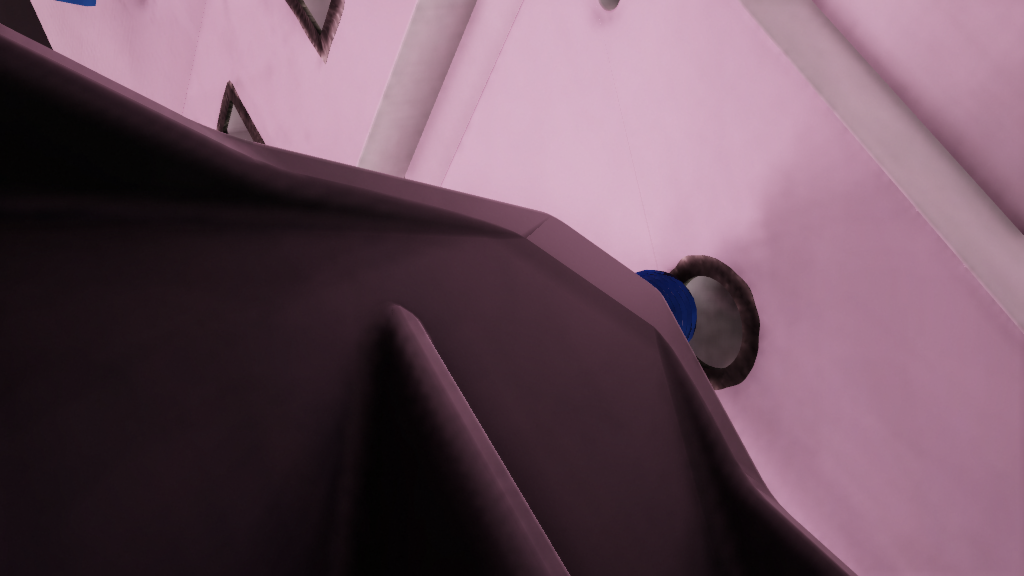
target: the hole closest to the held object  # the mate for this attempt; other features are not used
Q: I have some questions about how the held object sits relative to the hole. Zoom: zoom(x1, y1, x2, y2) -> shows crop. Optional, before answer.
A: zoom(590, 200, 830, 440)
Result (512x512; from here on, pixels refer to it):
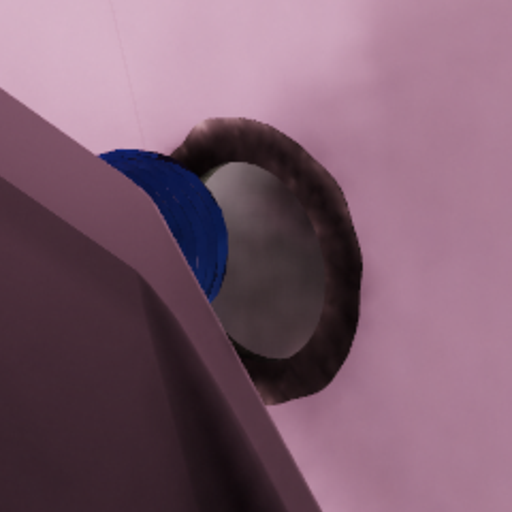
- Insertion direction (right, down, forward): [0.81, -0.18, 0.56]
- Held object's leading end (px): (138, 242)

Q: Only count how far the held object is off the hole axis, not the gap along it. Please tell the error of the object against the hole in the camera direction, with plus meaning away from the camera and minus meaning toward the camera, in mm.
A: +2.2 mm
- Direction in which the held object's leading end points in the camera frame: [0.46, -0.12, 0.88]
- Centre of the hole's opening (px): (249, 262)
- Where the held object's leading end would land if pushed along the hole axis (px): (203, 225)

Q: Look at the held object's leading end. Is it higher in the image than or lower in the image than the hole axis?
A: Higher

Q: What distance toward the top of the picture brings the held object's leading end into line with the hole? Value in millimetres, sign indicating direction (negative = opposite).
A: -2.1

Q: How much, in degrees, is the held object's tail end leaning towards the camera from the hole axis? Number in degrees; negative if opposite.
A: 27

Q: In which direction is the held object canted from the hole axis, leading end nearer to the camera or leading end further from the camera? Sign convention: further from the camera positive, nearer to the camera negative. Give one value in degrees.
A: 27
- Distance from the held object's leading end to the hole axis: 3.0 mm
